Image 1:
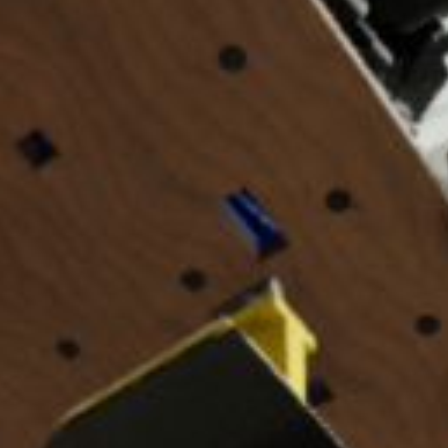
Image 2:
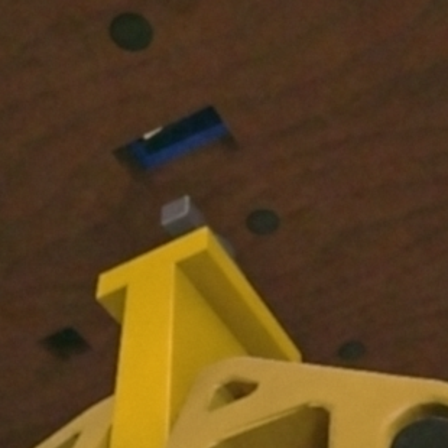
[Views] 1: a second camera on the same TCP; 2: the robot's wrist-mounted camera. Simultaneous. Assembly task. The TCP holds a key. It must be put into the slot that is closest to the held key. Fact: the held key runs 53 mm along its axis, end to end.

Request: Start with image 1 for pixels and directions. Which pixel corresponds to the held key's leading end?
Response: (245, 298)
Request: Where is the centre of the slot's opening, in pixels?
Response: (250, 225)
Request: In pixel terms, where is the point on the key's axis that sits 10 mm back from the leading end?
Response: (244, 327)
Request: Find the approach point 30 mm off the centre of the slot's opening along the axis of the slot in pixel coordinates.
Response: (238, 303)
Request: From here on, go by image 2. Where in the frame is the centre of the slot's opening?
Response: (176, 149)
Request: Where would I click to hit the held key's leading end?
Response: (205, 241)
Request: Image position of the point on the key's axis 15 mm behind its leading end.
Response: (206, 318)
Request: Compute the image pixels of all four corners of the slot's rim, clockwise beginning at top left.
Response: (111, 151), (212, 105), (239, 147), (142, 191)
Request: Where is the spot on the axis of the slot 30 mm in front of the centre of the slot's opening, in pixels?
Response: (168, 286)
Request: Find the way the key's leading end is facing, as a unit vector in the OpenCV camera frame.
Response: [-0.12, -0.60, 0.79]
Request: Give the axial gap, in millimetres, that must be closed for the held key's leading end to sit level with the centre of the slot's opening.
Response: 22 mm
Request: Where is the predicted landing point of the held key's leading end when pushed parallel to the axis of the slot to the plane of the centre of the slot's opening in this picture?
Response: (205, 148)
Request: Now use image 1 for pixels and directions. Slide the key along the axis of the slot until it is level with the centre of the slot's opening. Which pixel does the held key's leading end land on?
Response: (254, 243)
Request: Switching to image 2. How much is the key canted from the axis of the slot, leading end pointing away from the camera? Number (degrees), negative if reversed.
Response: 4.1
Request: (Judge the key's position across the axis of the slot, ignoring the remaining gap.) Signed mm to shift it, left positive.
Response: 5 mm
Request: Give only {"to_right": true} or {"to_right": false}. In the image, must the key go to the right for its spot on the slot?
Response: {"to_right": false}
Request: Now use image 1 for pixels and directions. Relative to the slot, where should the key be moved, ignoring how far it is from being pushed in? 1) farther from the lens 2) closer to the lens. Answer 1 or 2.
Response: 2
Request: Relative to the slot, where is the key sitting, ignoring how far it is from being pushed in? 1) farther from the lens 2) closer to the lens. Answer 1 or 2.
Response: 1
